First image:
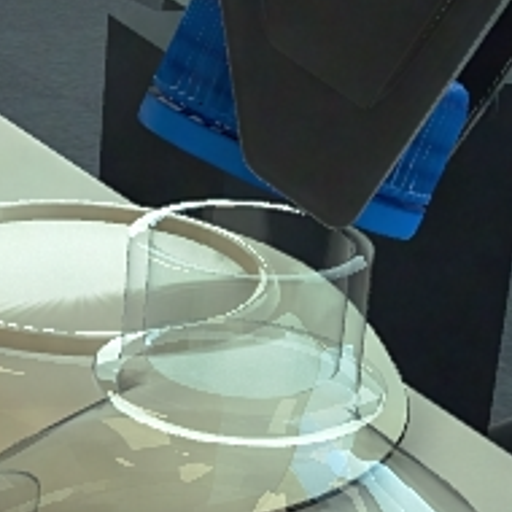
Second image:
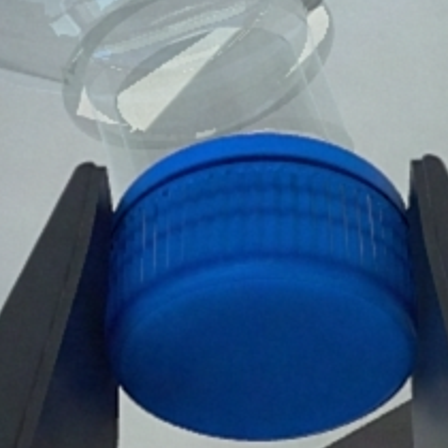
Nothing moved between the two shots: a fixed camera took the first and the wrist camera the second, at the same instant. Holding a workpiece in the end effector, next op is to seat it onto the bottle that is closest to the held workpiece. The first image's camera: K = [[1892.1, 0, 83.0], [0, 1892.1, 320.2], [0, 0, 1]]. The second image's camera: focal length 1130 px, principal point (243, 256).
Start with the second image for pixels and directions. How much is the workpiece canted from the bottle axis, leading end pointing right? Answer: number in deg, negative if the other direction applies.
13
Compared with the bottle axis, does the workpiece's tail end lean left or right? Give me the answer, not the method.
left
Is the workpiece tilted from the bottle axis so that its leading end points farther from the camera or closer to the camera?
farther
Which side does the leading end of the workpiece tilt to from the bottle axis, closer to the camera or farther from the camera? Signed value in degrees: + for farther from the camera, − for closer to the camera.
18
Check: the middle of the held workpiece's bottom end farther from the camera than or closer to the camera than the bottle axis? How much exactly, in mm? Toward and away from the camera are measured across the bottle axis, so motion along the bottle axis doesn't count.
closer, 1.8 mm
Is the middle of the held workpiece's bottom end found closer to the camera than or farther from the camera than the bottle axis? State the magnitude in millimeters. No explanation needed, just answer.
closer, 1.8 mm
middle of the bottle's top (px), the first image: (251, 237)
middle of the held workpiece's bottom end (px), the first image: (274, 175)
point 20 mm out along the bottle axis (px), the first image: (267, 57)
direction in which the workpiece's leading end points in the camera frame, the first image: [-0.39, 0.90, 0.21]
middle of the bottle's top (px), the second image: (241, 188)
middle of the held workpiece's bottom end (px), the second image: (259, 239)
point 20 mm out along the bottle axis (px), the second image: (297, 351)
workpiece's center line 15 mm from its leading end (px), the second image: (264, 355)
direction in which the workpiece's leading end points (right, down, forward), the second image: [-0.02, -0.77, 0.64]
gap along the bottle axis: 7.3 mm
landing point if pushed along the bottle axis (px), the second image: (239, 181)
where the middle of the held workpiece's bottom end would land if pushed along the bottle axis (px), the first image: (268, 240)
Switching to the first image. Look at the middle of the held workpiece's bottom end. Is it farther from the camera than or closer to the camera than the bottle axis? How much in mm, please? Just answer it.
closer, 0.3 mm
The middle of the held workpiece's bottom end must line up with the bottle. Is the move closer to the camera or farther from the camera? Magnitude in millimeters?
farther, 0.3 mm
